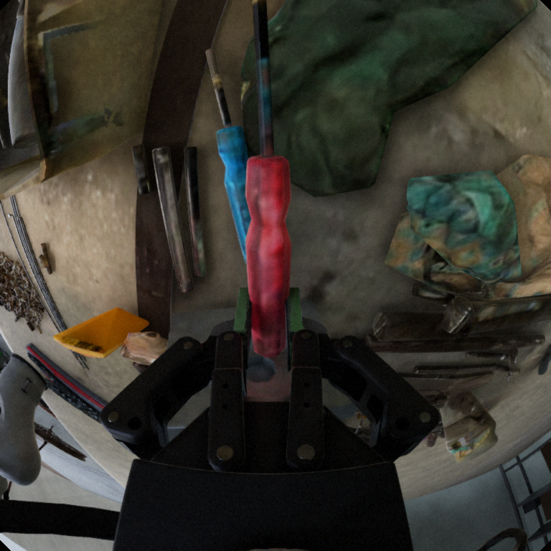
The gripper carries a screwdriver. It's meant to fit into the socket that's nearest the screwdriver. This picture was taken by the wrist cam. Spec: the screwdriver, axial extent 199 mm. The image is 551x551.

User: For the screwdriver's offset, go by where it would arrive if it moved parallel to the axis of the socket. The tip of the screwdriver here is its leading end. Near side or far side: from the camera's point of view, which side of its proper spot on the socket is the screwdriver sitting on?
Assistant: Far side
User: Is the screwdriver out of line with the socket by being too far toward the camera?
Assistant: No
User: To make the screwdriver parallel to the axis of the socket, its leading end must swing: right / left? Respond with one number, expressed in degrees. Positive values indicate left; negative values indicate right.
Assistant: 0.8
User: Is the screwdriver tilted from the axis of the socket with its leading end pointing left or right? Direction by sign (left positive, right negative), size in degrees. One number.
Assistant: -0.8
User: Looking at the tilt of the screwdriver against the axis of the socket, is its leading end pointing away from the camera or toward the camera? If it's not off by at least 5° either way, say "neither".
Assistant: neither
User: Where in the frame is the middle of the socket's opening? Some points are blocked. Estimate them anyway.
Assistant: (258, 368)
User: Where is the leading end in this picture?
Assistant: (269, 346)
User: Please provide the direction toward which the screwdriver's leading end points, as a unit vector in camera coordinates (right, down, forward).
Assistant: [0.00, 0.82, 0.57]
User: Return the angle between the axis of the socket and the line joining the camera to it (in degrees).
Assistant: 38.0°
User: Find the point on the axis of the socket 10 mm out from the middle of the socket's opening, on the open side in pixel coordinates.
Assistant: (258, 359)
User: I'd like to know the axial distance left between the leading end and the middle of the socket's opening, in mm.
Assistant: 15.5 mm
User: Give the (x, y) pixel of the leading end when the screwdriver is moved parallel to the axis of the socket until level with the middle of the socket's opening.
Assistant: (269, 360)
